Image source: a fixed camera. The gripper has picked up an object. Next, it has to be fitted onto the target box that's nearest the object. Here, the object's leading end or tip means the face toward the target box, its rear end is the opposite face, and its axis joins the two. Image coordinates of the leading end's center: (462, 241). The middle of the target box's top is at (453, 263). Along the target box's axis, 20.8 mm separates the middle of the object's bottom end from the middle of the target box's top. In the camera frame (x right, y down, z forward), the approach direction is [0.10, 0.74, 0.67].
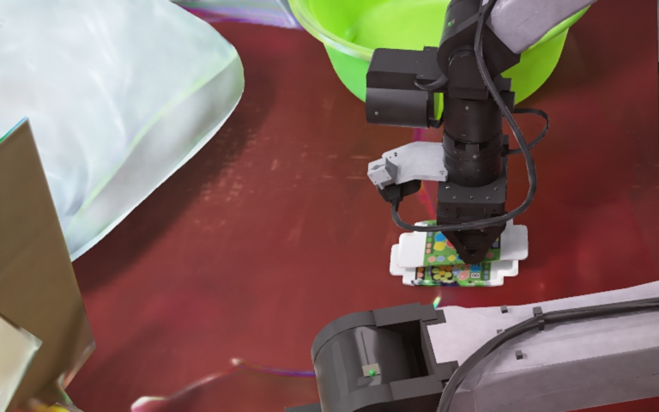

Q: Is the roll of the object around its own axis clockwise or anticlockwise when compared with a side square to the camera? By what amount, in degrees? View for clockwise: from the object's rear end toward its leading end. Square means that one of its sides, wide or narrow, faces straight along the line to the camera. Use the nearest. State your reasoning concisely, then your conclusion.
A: Across its leading end, its midline runs from (398, 245) to (527, 237)
Square to the camera, that would run from (398, 254) to (526, 228)
So it's rolled about 10° clockwise
=> Clockwise, 10 deg

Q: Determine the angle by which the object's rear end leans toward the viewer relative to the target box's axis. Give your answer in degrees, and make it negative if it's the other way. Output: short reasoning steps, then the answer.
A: Leading end at (462, 241)
10 mm back along its center line: (461, 235)
If it were straight, that would be at (462, 234)
The difference has a component of 0.6 px toward the viewer
At about 0.67 px/mm, that's 0.6 / 0.67 = 0.9 mm
Its rear end leans asin(0.9 / 10) = 5° that way, so its leading end points away from the viewer
=> 5

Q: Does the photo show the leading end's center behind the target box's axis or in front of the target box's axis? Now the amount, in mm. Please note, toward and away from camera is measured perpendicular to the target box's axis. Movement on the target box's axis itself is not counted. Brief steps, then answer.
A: Leading end at (462, 241), target box at (453, 263)
Gap along the axis ≈ 20.8 mm
Pushed straight on, it lands at (463, 255)
Its miss has a component of 7.4 px away from the viewer
Scale that way ≈ 0.68 px/mm
Offset = 7.4 / 0.68 = 10.9 mm
=> Behind, 10.9 mm

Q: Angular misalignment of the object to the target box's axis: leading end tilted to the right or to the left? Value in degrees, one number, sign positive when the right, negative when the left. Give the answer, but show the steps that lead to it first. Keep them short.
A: Leading end at (462, 241)
10 mm back along its center line: (461, 235)
If it were straight, that would be at (462, 234)
The difference has a component of 1.0 px to the left
At about 0.98 px/mm, that's 1.0 / 0.98 = 1.0 mm
Its rear end leans asin(1.0 / 10) = 6° that way, so its leading end points to the right
=> 6

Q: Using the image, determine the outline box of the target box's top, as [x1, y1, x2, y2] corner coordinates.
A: [390, 243, 518, 285]

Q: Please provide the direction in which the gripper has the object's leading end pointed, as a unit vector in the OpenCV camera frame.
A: [0.20, 0.66, 0.72]

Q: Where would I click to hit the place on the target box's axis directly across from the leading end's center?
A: (453, 249)
